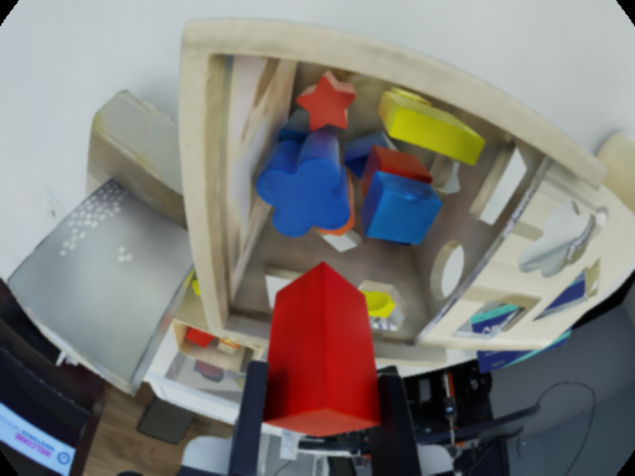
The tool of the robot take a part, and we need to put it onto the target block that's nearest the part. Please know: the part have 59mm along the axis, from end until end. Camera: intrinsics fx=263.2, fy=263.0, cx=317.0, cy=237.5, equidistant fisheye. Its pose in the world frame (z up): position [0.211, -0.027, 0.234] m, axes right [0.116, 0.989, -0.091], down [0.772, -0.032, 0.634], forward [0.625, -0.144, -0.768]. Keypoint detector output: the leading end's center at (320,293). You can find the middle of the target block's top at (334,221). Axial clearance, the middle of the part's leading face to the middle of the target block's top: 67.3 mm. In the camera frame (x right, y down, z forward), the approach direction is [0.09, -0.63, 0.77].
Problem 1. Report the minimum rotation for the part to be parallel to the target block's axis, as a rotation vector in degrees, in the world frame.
[5, 3, 0]
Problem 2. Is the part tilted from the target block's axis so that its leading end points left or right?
Left
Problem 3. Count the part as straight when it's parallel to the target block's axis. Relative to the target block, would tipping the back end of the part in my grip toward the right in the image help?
No
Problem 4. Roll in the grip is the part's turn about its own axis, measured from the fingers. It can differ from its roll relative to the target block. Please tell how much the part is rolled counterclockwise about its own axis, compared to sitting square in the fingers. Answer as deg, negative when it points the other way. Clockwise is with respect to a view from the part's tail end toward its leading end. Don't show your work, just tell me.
-36
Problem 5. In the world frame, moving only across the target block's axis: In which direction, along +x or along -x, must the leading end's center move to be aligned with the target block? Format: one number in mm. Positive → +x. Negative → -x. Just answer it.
8.6
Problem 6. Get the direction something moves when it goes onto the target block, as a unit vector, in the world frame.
[0.00, 0.00, -1.00]
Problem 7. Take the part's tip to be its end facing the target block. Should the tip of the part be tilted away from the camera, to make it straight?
No
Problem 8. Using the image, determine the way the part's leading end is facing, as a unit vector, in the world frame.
[0.06, -0.08, -1.00]
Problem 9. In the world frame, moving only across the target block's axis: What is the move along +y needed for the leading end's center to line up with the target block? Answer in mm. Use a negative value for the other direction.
2.7
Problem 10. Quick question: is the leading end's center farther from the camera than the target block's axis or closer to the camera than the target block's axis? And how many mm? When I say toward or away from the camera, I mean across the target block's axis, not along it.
Closer, 8.1 mm
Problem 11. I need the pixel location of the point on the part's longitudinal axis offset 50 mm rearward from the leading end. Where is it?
(319,401)
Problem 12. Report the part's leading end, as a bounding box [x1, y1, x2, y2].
[275, 259, 365, 320]
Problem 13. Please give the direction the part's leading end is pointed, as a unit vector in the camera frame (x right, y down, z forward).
[0.02, -0.58, 0.81]
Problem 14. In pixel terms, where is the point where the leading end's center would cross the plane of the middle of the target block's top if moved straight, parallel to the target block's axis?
(329,210)
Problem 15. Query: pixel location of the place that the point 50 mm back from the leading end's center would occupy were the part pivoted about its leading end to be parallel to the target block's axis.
(308,403)
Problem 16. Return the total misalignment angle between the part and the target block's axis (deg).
6°
